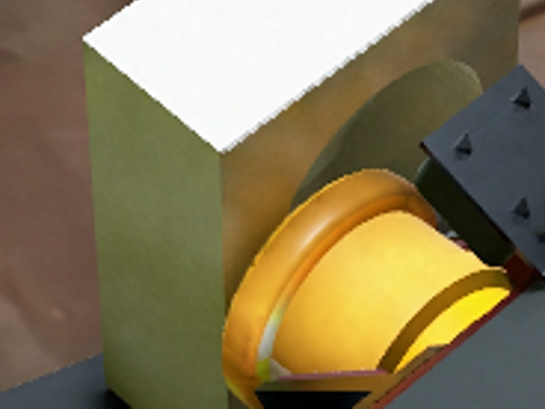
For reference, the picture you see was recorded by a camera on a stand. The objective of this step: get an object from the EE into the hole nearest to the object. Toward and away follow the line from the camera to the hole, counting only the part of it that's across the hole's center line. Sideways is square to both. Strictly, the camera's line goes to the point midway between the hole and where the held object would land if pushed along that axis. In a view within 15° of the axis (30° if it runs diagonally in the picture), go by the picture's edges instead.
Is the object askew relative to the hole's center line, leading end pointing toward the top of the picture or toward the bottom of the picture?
down

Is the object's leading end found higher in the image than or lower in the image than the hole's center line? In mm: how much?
lower, 25.4 mm

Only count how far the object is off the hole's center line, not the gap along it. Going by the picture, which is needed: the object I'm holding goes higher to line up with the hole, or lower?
higher

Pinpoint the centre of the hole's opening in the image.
[382, 179]

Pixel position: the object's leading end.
[313, 282]

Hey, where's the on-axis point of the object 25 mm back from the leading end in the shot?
[400, 346]

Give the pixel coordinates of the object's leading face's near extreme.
[260, 242]

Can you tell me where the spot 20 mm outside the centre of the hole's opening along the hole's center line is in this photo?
[450, 234]

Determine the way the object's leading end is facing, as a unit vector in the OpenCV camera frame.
[-0.73, -0.47, 0.49]

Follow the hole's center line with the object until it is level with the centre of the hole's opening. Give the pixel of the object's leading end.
[307, 277]
